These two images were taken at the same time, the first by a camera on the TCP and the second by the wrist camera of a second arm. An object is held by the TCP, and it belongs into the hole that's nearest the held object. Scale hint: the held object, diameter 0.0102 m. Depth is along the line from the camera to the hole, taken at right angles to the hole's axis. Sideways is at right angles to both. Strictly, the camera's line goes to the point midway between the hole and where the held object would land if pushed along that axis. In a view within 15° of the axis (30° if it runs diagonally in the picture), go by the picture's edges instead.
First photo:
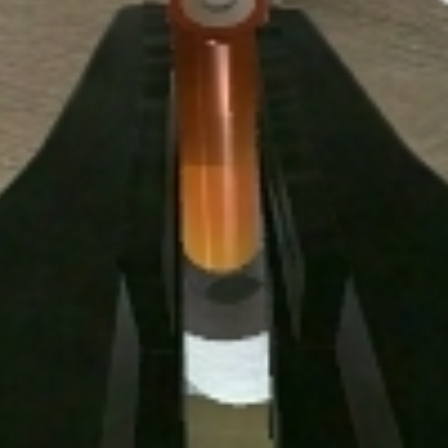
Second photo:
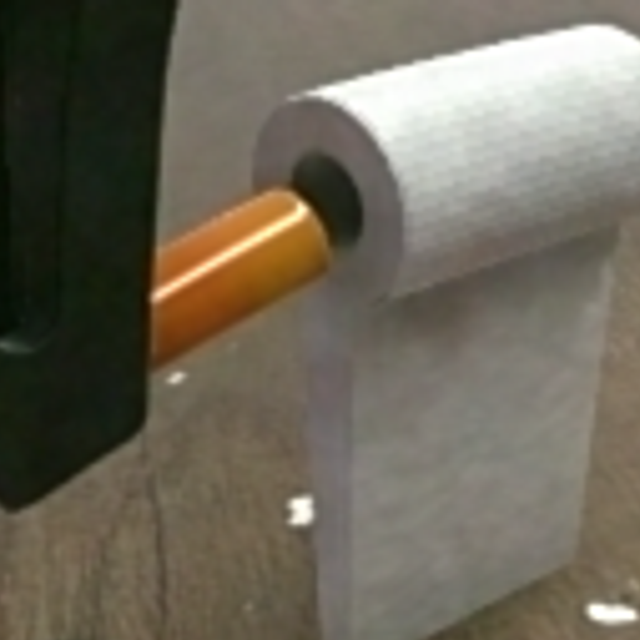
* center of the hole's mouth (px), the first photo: [227, 264]
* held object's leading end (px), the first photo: [221, 242]
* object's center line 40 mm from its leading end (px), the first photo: [218, 26]
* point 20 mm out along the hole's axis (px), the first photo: [215, 203]
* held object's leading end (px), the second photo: [300, 232]
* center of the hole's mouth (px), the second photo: [325, 204]
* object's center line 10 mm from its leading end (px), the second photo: [213, 279]
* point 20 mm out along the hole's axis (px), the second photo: [149, 267]
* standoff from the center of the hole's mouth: 3.5 mm
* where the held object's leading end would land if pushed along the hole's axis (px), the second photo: [330, 222]
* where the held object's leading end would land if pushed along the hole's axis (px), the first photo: [223, 251]

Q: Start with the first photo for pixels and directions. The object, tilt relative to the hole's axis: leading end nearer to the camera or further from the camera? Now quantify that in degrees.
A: nearer, 10°

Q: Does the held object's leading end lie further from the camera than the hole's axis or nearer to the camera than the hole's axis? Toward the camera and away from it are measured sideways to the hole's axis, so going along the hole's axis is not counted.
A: further

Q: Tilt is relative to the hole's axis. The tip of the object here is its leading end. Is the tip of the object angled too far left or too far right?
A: Too far left

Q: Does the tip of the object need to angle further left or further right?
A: Further right
